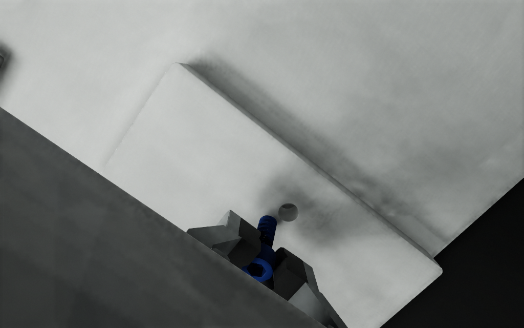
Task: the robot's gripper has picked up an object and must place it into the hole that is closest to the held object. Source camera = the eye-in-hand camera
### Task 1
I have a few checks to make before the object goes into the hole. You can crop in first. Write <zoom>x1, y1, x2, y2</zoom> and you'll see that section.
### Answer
<zoom>220, 180, 330, 290</zoom>
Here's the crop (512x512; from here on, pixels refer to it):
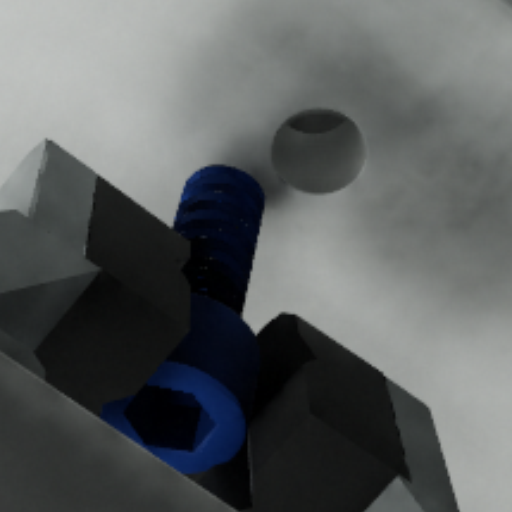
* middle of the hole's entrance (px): (319, 152)
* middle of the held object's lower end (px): (224, 194)
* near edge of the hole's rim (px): (318, 109)
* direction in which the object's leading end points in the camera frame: [0.17, -0.46, 0.87]
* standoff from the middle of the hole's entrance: 2 mm
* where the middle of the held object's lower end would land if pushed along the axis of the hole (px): (225, 184)

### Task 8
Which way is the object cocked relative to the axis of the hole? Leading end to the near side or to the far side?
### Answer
near side

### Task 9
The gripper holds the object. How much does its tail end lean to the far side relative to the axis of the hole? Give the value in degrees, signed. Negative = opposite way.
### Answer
11.0

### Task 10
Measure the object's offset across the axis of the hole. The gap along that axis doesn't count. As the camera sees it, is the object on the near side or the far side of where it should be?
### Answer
the far side

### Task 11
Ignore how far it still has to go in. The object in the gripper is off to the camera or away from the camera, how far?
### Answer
Away from the camera, 3 mm.

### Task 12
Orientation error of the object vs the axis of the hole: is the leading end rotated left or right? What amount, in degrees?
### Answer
right, 8.0 degrees

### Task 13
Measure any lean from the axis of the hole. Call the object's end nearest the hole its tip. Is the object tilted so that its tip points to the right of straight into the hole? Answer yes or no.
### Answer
yes
